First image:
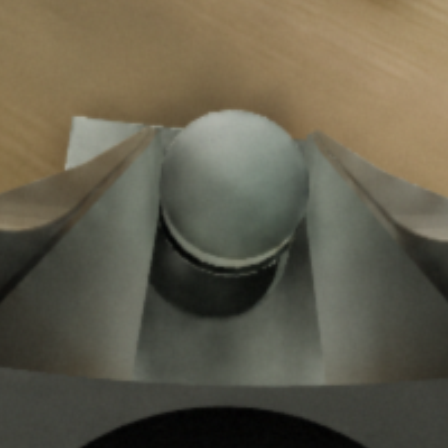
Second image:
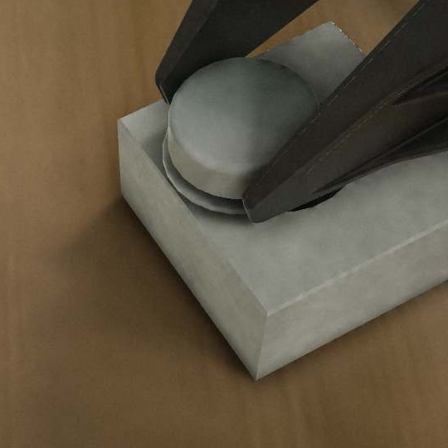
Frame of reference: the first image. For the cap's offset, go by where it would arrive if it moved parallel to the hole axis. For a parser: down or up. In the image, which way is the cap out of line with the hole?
up

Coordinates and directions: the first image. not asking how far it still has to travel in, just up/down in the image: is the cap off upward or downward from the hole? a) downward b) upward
b

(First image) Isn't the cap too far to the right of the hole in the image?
Yes

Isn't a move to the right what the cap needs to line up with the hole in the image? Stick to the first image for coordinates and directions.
No

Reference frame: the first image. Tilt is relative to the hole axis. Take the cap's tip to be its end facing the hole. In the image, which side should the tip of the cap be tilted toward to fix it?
Left
